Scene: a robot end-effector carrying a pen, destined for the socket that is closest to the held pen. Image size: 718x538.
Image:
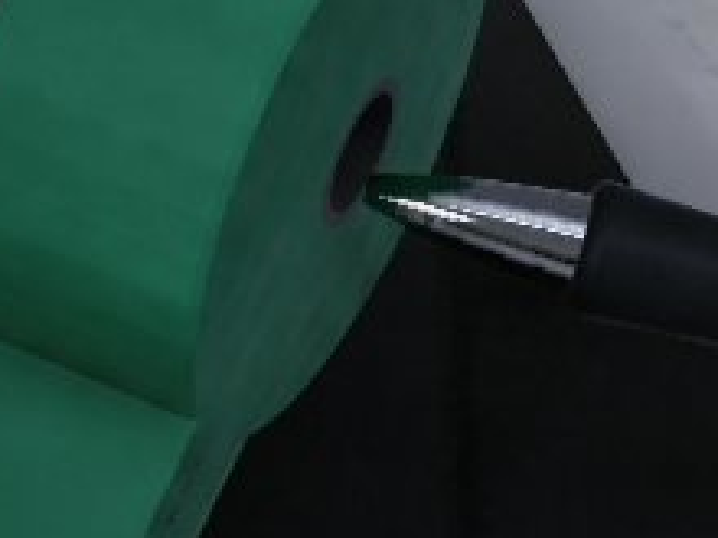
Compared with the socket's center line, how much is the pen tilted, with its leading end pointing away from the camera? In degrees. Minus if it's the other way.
-10

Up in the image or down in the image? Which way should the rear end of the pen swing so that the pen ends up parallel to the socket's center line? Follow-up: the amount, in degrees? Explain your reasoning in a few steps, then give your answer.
Leading end at [366, 188]
20 mm back along its center line: [603, 250]
If it were straight, that would be at [591, 283]
The difference has a component of 34.4 px up in the image
At about 12.07 px/mm, that's 34.4 / 12.07 = 2.9 mm
Its rear end leans asin(2.9 / 20) = 8° that way, so its leading end points down in the image
Final answer: Down, 8°

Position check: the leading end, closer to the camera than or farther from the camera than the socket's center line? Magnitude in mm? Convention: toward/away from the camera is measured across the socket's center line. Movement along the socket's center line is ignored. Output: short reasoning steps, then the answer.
Leading end at [366, 188], socket at [361, 153]
Gap along the axis ≈ 2.4 mm
Pushed straight in, it lands at [339, 177]
Its miss has a component of 10.9 px closer to the camera
Scale that way ≈ 3.36 px/mm
Offset = 10.9 / 3.36 = 3.2 mm
Final answer: Closer, 3.2 mm

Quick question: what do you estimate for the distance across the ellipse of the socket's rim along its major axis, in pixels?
132 px

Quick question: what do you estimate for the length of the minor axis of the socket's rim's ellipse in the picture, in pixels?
36 px

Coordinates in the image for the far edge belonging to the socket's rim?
[377, 160]

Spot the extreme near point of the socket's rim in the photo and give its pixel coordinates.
[344, 145]

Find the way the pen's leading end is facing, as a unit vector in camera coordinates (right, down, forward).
[-0.95, -0.25, -0.18]

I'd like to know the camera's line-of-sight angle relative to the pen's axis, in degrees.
86°

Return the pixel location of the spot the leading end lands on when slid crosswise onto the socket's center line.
[388, 164]
